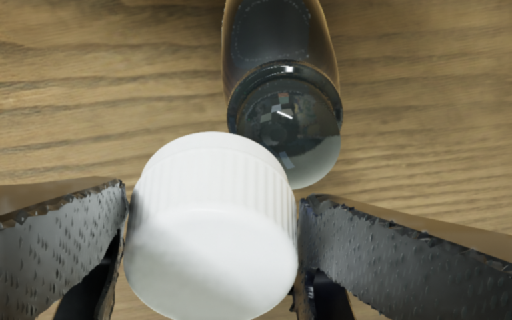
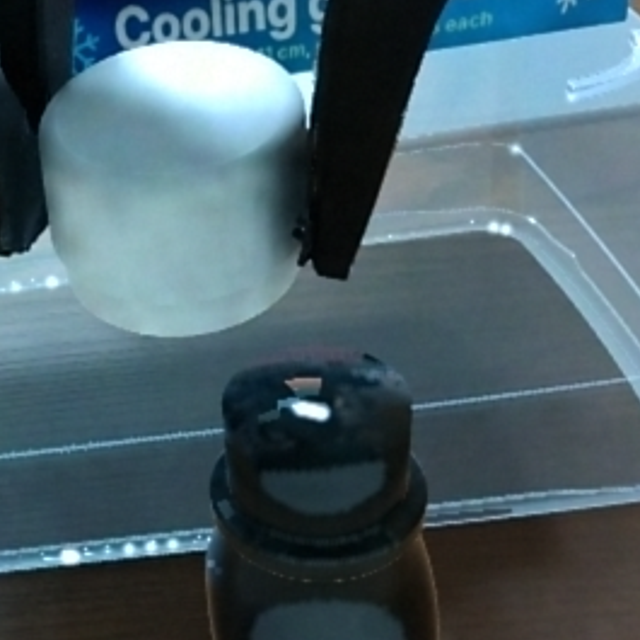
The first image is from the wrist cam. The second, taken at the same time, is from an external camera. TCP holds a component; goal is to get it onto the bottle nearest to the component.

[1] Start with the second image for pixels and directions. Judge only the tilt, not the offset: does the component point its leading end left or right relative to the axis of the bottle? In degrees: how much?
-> 0°
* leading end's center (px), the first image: (214,192)
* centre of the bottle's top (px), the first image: (288,145)
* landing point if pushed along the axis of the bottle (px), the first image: (219,141)
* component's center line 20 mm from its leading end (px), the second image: (168,115)
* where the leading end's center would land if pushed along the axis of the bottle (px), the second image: (195,393)
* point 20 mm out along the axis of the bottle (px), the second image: (313,271)
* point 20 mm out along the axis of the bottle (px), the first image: (294,191)
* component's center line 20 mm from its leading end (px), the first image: (211,269)

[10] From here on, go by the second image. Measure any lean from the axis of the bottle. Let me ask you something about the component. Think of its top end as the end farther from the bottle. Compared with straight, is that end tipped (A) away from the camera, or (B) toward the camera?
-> B

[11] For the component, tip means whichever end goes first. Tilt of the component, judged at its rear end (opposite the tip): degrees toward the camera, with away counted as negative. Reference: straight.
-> 8°

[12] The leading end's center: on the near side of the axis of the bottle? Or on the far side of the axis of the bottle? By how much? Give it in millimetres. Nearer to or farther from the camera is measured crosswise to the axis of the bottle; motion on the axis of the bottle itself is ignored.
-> far side, 2.5 mm

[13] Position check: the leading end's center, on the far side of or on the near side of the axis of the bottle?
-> far side
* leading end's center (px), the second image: (182,254)
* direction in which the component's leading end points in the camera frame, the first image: [-0.03, -0.60, 0.80]
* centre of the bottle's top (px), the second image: (315,400)
